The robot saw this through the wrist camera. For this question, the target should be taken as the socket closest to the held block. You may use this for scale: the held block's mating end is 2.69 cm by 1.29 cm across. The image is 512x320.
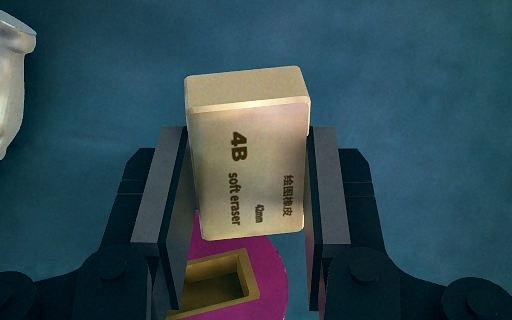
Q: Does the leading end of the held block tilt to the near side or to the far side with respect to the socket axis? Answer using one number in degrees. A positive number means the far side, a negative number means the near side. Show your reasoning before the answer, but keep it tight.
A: Leading end at (251, 220)
30 mm back along its center line: (246, 135)
If it were straight, that would be at (256, 151)
The difference has a component of 17.9 px to the far side
At about 3.37 px/mm, that's 17.9 / 3.37 = 5.3 mm
Its rear end leans asin(5.3 / 30) = 10° that way, so its leading end points to the near side
=> -10

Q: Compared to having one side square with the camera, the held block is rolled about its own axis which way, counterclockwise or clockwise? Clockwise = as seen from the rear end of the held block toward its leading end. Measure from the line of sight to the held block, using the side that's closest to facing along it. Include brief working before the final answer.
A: Across its leading end, its midline runs from (201, 226) to (299, 215)
Square to the camera, that would run from (201, 223) to (300, 217)
So it's rolled about 4° counterclockwise
=> counterclockwise

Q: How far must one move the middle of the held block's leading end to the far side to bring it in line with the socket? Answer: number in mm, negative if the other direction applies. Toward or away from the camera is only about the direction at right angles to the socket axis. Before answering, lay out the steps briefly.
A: Leading end at (251, 220), socket at (199, 285)
Gap along the axis ≈ 32.6 mm
Pushed straight in, it lands at (246, 274)
Its miss has a component of 10.0 px to the far side
Scale that way ≈ 2.95 px/mm
Offset = 10.0 / 2.95 = 3.4 mm
=> -3.4

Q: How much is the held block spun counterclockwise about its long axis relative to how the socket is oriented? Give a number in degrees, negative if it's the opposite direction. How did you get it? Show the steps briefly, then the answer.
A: Across its leading end, its midline runs from (201, 226) to (299, 215)
Matched to the socket, that would run from (203, 232) to (297, 209)
So it's rolled about 9° clockwise
=> -9

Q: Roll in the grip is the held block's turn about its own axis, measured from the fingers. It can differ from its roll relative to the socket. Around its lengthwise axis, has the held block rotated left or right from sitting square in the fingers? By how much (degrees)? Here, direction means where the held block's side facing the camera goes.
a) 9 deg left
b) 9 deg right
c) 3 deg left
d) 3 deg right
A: b

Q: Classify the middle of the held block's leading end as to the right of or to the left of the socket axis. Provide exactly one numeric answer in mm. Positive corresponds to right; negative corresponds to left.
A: +15.0

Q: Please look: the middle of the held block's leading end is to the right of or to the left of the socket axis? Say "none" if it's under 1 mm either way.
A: right
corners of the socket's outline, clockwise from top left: (148, 274), (237, 253), (250, 295), (156, 319)
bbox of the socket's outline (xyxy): [148, 253, 250, 319]
